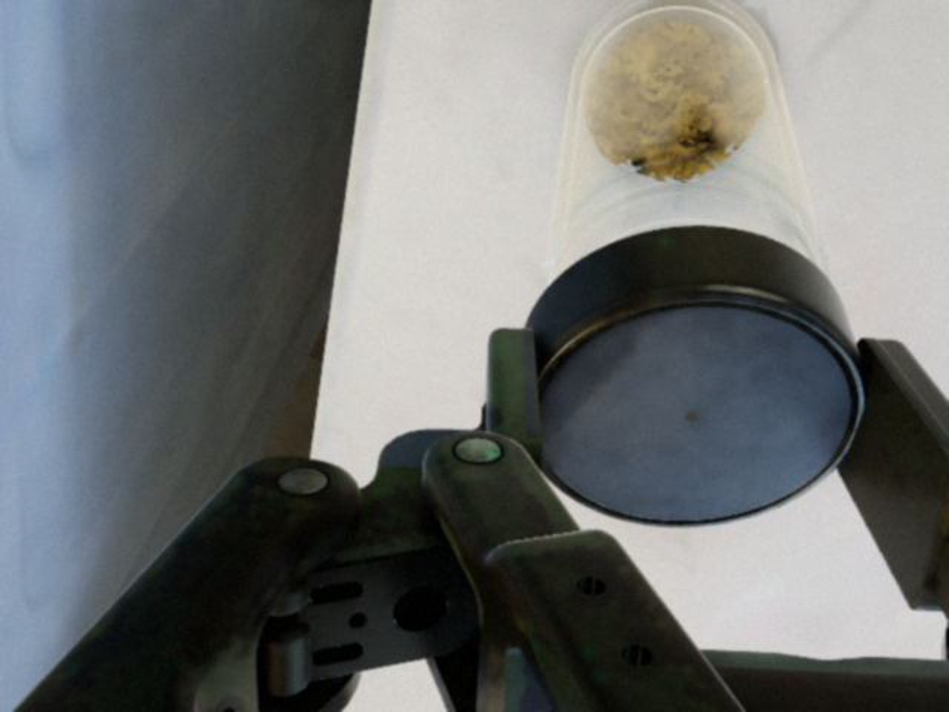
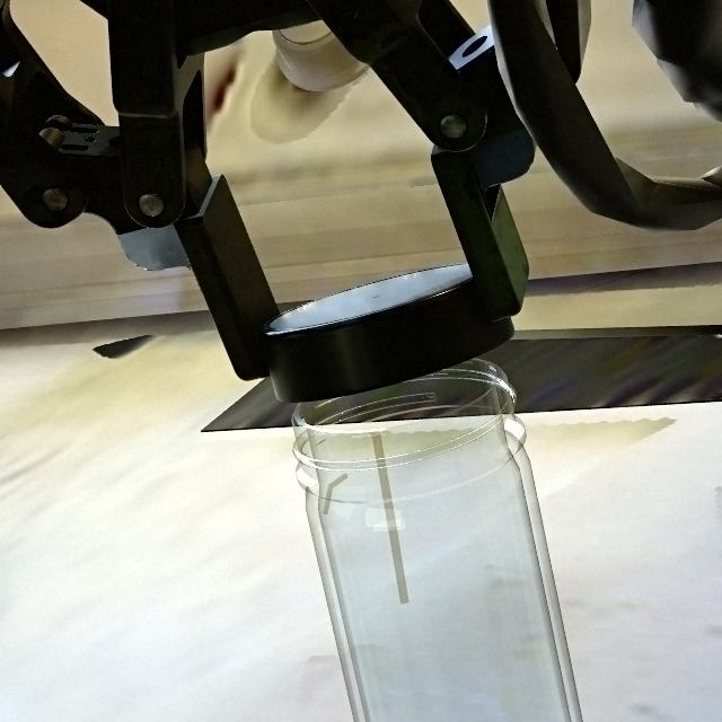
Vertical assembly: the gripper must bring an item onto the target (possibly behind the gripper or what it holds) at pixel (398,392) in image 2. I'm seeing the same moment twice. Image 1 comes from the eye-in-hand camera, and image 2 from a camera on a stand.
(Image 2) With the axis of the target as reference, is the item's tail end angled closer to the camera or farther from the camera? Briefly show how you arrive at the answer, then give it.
Leading end at [395, 364]
10 mm back along its center line: [382, 317]
If it were straight, that would be at [386, 318]
The difference has a component of 2.2 px farther from the camera
At about 1.42 px/mm, that's 2.2 / 1.42 = 1.5 mm
Its tail end leans asin(1.5 / 10) = 9° that way, so its leading end points closer to the camera
Answer: Farther

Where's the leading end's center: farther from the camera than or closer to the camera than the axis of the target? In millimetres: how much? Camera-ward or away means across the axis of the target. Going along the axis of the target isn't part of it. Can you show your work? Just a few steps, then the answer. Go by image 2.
Image 2: leading end at [395, 364], target at [398, 392]
Image 1: leading end at [681, 355], target at [684, 333]
Let g be the gap along the axis, d the offset away from image 2's camera, and s the offset to the right in image 2
s ≈ 0.6 mm
In image 2 it looks 5.6 mm out along the axis: 0.95 g + 0.31 d = 5.6
In image 1 it looks 3.4 mm out along the axis: 0.55 g + 0.83 d + 0.08 s = 3.4
Solving: g = 5.8 mm, d = 0.2 mm
Answer: Farther, 0.2 mm

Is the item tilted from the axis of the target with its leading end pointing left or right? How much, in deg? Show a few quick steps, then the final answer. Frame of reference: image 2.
Leading end at [395, 364]
10 mm back along its center line: [382, 317]
If it were straight, that would be at [386, 318]
The difference has a component of 3.6 px left
At about 4.98 px/mm, that's 3.6 / 4.98 = 0.7 mm
Its tail end leans asin(0.7 / 10) = 4° that way, so its leading end points right
Answer: Right, 4 deg
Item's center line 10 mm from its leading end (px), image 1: [688, 401]
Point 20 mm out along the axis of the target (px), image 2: [379, 299]
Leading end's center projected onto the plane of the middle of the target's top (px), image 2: [401, 391]
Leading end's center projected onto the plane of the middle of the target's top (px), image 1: [681, 334]
